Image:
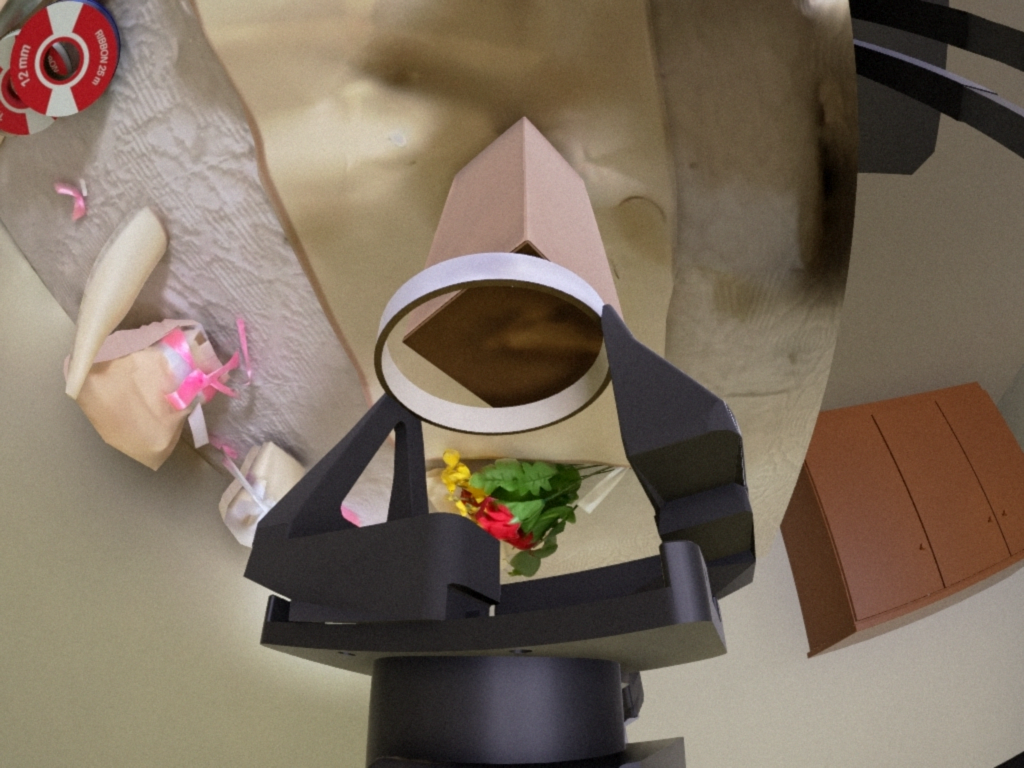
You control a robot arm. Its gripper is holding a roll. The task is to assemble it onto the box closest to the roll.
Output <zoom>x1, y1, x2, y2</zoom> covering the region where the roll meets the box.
<zoom>200, 30, 620, 450</zoom>
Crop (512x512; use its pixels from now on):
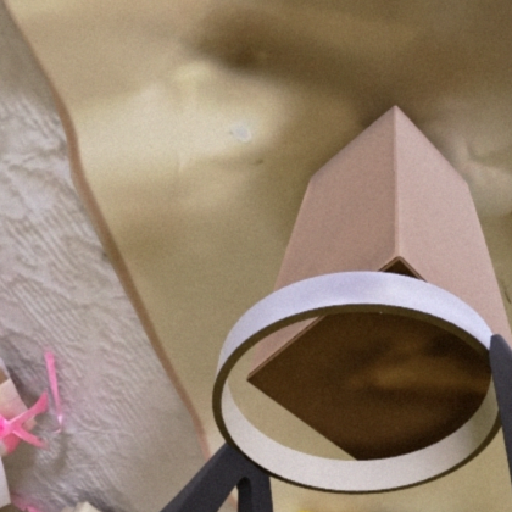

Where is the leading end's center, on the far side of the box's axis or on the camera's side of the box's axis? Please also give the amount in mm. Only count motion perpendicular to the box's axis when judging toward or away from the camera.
7.4 mm to the camera's side

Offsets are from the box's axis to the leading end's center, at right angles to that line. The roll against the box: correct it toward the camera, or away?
away

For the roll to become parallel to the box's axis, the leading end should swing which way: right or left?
right

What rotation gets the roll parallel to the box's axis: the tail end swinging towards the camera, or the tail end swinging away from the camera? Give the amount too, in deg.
6° towards
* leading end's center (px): [359, 386]
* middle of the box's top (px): [387, 385]
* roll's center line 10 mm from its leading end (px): [360, 413]
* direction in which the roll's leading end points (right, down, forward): [-0.04, -0.80, 0.60]
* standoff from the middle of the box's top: 9.1 mm
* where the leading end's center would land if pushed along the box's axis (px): [361, 365]
